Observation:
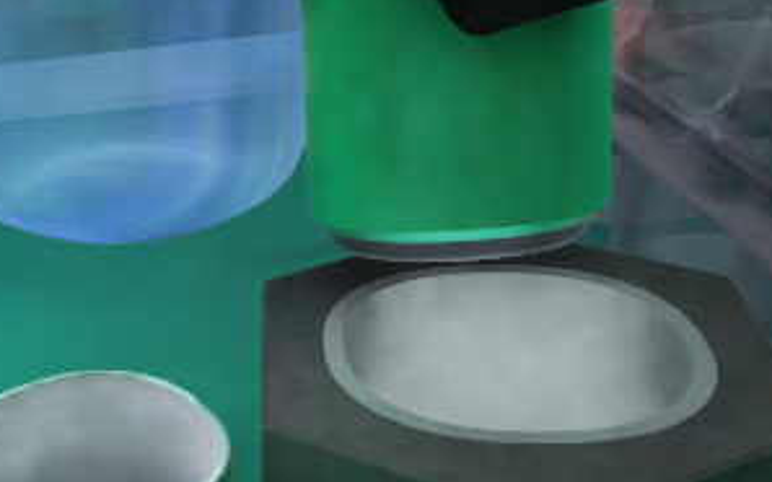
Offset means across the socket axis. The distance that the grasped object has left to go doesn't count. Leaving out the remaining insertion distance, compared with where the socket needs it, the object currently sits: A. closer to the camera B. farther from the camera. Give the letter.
B

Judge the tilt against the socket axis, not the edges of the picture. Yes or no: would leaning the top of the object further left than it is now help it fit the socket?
no

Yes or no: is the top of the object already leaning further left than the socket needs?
yes

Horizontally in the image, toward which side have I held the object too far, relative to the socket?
The left.

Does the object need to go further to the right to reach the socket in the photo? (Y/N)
Y

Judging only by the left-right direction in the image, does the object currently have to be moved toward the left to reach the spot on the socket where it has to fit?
No

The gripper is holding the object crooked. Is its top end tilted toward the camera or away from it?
away

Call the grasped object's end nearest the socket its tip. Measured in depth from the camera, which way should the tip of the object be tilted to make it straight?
Away from the camera
